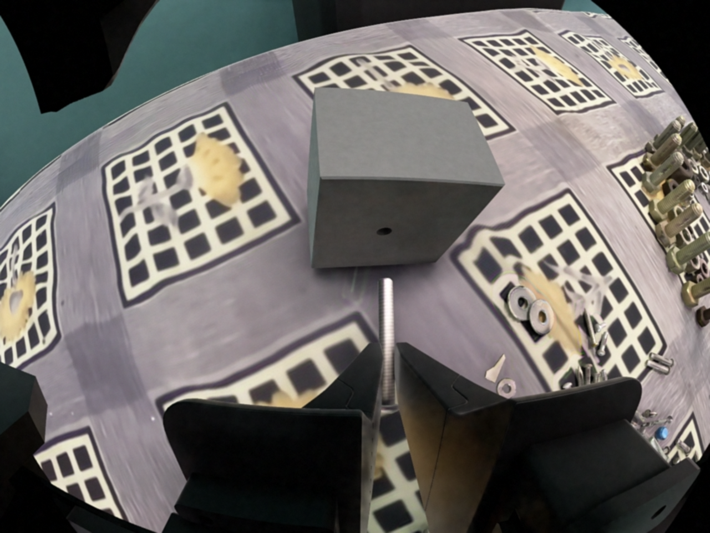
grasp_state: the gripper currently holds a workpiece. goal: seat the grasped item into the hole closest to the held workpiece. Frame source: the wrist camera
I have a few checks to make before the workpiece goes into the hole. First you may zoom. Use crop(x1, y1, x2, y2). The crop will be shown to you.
crop(300, 210, 480, 390)
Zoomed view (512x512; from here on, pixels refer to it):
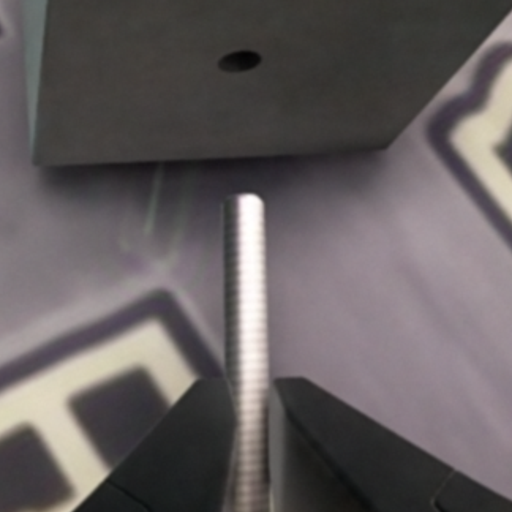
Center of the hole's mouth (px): [239, 61]
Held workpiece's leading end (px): [242, 198]
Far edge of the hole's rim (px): [240, 72]
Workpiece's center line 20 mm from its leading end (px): [245, 351]
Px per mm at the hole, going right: 7.3
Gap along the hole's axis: 19 mm
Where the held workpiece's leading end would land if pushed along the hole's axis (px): [222, 73]
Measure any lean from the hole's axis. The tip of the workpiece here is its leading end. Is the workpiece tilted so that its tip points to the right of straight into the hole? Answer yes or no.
yes
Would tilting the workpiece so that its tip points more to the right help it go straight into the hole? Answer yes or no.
no
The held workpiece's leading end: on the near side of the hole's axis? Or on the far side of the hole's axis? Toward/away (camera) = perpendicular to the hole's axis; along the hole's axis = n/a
Far side
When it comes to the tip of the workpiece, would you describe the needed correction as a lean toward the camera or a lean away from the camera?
Away
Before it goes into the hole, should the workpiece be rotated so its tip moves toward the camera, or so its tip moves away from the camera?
It should be rotated so its tip moves away from the camera.
